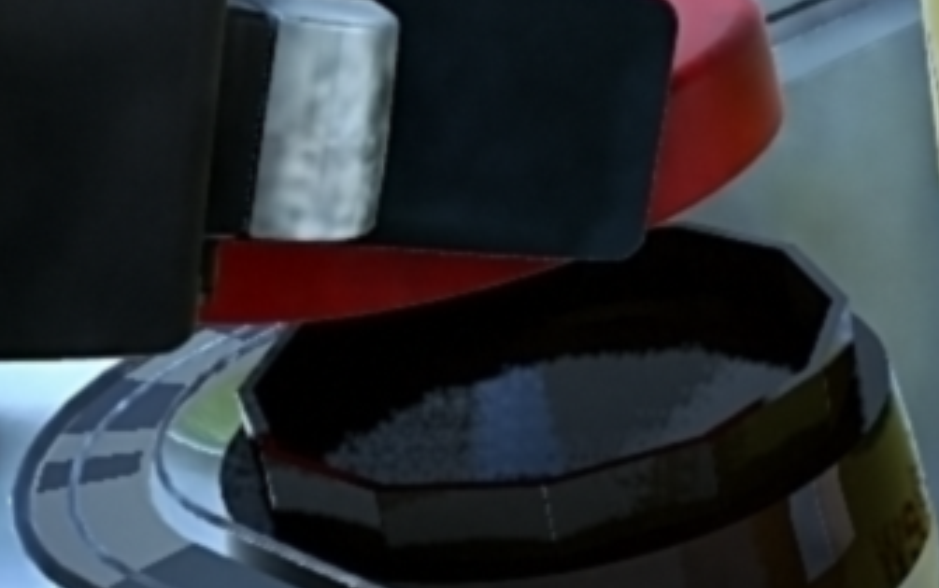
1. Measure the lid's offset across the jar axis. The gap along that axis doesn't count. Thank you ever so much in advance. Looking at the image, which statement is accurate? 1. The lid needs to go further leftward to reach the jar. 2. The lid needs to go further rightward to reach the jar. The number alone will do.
2
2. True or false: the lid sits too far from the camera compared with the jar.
True
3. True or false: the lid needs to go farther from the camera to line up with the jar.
False
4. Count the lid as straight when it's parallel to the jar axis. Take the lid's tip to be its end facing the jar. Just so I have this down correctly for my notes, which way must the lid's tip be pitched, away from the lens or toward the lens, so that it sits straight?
Away
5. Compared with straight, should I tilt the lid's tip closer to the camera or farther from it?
Farther from the camera.
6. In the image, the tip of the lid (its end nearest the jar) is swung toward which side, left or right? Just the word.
right
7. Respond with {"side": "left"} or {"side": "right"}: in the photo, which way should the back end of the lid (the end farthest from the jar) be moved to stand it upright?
{"side": "right"}
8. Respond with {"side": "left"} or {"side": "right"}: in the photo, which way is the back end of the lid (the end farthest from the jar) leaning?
{"side": "left"}
